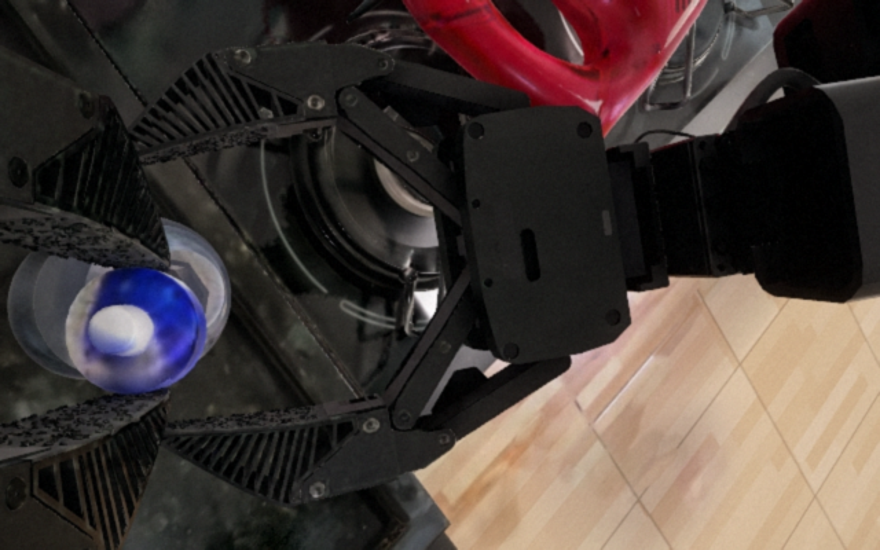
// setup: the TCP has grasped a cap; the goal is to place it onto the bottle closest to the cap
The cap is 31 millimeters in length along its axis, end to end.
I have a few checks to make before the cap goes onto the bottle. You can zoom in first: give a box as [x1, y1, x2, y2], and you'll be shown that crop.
[10, 200, 300, 490]
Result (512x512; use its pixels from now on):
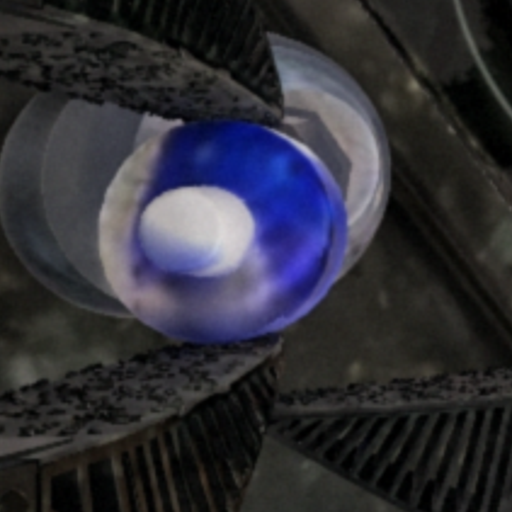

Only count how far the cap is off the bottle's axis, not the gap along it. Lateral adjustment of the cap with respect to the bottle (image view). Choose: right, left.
Right

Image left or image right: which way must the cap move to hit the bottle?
Image right

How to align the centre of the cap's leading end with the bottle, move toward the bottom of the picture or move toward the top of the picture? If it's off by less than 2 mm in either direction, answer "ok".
Up

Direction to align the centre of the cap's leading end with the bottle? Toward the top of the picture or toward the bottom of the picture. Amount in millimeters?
7.4 mm up

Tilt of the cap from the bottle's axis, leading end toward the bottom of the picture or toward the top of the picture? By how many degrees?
1° down

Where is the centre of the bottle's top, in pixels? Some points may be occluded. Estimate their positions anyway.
[271, 181]

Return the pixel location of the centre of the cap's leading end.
[240, 231]

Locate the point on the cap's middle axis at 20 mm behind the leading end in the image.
[204, 230]

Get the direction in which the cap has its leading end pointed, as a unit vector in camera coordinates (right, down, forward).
[-0.12, 0.07, 0.99]

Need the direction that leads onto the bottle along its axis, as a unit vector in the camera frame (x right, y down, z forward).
[-0.53, 0.05, 0.85]

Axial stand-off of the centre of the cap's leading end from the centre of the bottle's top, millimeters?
Unclear from nearly end-on: roughly 5 to 28 mm. A side view would settle it.

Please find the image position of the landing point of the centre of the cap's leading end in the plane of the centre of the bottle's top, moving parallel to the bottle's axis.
[228, 230]

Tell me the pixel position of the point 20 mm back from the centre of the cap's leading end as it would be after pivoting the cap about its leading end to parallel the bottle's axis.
[274, 232]
